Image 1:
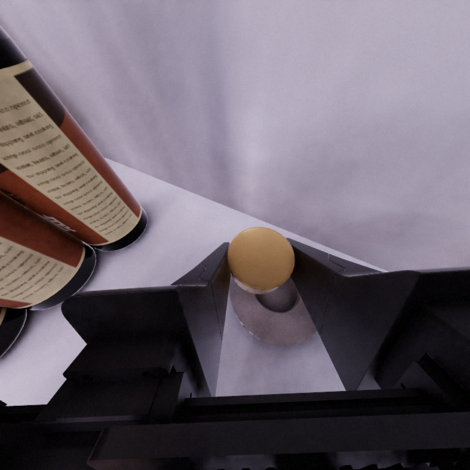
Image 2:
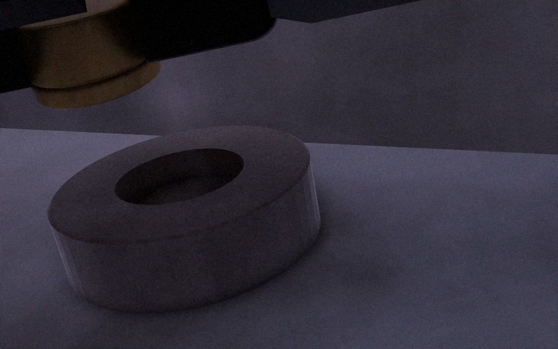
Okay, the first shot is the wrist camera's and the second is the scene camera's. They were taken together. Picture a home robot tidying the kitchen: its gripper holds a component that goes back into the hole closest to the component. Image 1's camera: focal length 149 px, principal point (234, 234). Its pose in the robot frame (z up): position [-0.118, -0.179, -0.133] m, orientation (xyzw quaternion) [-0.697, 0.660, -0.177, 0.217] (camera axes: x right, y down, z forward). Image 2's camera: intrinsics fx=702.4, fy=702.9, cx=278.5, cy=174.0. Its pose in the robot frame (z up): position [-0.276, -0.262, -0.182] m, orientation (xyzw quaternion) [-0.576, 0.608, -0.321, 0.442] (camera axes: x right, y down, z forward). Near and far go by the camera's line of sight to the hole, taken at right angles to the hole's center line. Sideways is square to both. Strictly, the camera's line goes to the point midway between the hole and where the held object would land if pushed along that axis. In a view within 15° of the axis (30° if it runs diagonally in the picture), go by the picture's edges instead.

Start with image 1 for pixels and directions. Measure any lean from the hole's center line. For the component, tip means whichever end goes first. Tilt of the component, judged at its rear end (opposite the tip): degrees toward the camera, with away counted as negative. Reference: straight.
6°

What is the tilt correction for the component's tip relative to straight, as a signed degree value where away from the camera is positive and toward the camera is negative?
-6°

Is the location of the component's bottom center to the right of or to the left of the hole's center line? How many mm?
19.0 mm left

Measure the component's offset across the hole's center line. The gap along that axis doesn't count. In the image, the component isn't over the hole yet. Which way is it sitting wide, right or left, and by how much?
Left, 19.0 mm
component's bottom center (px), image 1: (257, 265)
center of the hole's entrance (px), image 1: (276, 286)
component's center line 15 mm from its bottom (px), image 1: (259, 259)
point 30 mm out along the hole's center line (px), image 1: (285, 275)
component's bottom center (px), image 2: (99, 81)
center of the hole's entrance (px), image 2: (179, 174)
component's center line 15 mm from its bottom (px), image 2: (83, 33)
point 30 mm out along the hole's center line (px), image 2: (155, 80)
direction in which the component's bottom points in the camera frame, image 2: [0.19, 0.85, 0.49]
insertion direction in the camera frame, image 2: [0.17, 0.90, 0.40]
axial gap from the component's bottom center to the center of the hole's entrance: 30.4 mm
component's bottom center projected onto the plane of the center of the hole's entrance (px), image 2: (126, 174)
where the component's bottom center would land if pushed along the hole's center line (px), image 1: (254, 278)
